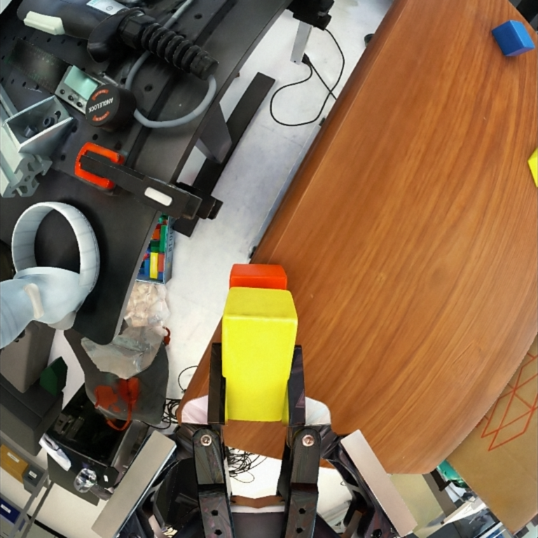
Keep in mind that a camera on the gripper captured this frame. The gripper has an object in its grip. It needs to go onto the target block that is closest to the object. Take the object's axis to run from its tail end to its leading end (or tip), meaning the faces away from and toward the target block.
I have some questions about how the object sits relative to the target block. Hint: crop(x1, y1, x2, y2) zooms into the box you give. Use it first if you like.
crop(170, 240, 370, 440)
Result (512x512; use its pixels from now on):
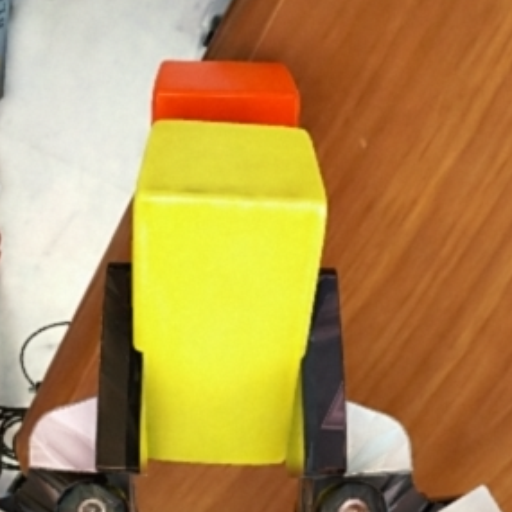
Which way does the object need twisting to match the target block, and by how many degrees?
Counterclockwise, 1.9°
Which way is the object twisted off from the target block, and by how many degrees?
Clockwise, 1.9°
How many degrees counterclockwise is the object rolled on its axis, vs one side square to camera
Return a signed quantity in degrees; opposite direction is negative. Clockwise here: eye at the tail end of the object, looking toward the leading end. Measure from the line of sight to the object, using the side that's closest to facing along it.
-3.7
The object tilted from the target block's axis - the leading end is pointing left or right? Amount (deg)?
right, 1.5°
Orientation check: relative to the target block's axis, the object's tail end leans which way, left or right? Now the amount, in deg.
left, 1.5°
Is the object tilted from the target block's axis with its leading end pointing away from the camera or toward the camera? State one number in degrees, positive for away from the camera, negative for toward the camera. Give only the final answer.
-4.8
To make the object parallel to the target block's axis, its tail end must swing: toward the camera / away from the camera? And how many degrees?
toward, 4.8°
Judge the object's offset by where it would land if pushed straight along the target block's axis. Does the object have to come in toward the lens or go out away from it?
in
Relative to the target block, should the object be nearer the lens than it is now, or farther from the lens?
Nearer
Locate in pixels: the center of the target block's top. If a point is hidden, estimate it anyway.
(221, 231)
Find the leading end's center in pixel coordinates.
(220, 258)
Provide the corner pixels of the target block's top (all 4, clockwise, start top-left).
(149, 89), (301, 93), (283, 347), (152, 345)
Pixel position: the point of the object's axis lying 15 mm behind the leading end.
(221, 302)
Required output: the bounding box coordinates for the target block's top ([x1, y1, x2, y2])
[149, 89, 301, 347]
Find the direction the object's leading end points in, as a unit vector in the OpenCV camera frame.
[-0.04, -0.31, 0.95]
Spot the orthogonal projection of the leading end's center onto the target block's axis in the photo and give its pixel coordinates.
(221, 244)
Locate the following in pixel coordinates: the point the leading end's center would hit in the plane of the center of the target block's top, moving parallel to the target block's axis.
(220, 244)
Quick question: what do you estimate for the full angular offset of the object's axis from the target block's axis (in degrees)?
5.0°
